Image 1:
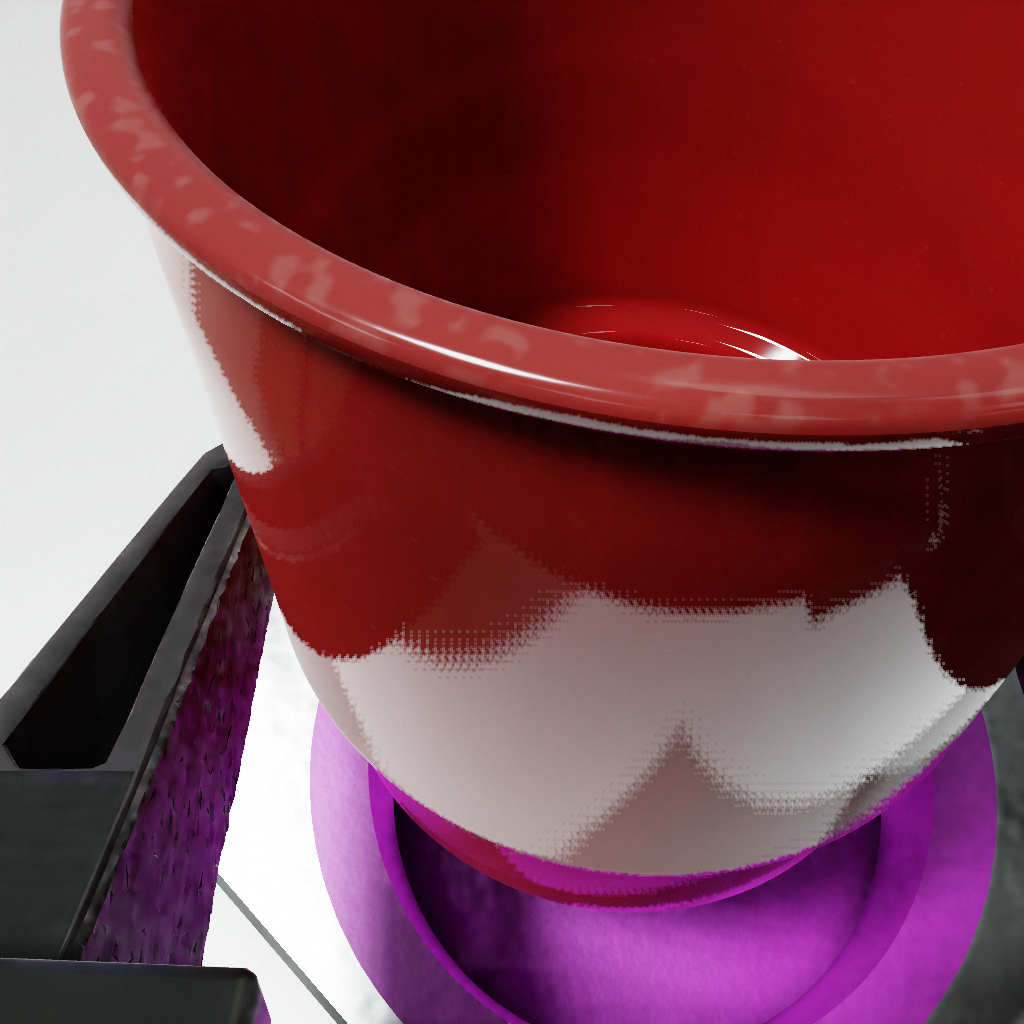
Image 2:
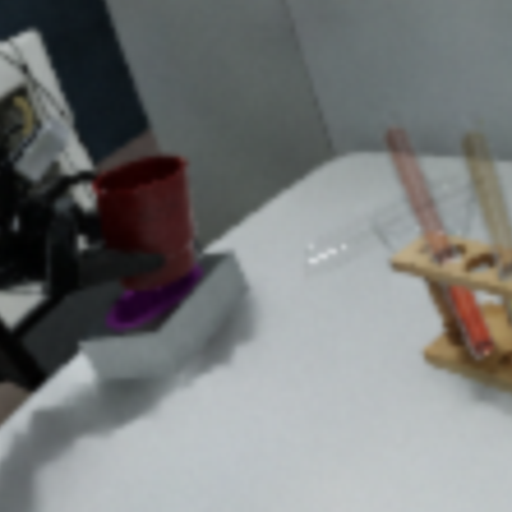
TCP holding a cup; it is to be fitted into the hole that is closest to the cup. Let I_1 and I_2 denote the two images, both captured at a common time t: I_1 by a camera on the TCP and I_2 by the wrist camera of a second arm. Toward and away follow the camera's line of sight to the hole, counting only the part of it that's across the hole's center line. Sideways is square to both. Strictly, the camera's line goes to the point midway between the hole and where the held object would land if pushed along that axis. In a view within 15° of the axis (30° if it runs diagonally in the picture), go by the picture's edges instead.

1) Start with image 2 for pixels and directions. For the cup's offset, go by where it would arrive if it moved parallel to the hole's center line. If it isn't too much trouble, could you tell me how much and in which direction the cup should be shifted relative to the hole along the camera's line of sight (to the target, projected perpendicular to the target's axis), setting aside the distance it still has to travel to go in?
3.5 mm toward the camera

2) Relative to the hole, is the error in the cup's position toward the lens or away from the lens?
Away from the lens

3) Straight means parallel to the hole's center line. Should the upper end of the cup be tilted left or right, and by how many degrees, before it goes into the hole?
Left, 13 degrees

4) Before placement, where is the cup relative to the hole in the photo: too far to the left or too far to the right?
It's too far to the right.

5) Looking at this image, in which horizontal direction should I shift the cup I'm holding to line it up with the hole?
To the left.
